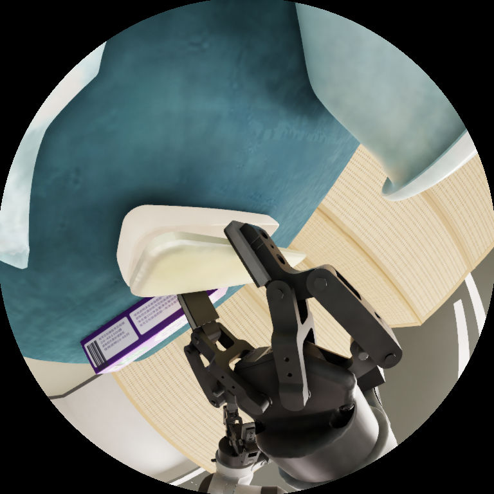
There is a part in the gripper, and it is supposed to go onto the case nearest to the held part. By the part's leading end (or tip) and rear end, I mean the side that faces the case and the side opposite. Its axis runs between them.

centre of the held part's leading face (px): x=252, y=264
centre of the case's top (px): x=232, y=244
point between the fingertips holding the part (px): x=209, y=260
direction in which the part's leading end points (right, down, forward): [-0.47, -0.79, 0.39]
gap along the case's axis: 26 mm
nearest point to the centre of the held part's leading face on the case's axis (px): x=252, y=265
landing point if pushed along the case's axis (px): x=232, y=243

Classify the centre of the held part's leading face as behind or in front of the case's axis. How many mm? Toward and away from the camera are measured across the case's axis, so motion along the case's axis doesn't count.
Hard to tell from this view: probably between 6 mm in front and 6 mm behind. A closer look or another angle would help.

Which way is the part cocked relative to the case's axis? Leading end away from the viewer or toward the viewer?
away

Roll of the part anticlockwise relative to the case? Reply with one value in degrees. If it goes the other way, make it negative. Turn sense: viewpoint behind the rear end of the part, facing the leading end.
-3

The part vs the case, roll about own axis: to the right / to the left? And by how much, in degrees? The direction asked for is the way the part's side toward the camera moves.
right, 3 degrees

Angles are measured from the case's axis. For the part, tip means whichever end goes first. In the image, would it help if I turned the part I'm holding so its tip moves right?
No

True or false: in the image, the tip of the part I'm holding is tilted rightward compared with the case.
True
